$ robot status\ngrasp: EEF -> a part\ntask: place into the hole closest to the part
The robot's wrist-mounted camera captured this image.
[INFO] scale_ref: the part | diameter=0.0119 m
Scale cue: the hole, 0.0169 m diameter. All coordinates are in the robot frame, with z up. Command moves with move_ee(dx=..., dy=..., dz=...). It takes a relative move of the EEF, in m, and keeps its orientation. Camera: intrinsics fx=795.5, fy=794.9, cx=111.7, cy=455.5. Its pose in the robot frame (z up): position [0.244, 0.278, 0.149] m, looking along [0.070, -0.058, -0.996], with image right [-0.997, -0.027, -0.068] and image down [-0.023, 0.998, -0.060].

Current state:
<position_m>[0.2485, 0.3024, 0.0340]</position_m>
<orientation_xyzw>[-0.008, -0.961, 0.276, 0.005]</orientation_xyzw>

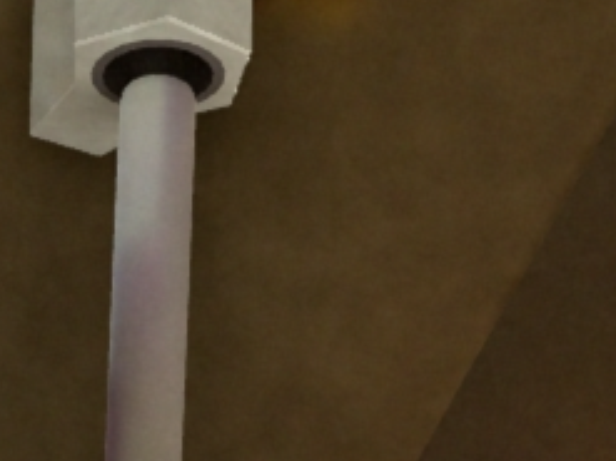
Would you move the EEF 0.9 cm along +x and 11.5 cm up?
move_ee(dx=0.0090, dy=0.0000, dz=0.1150)
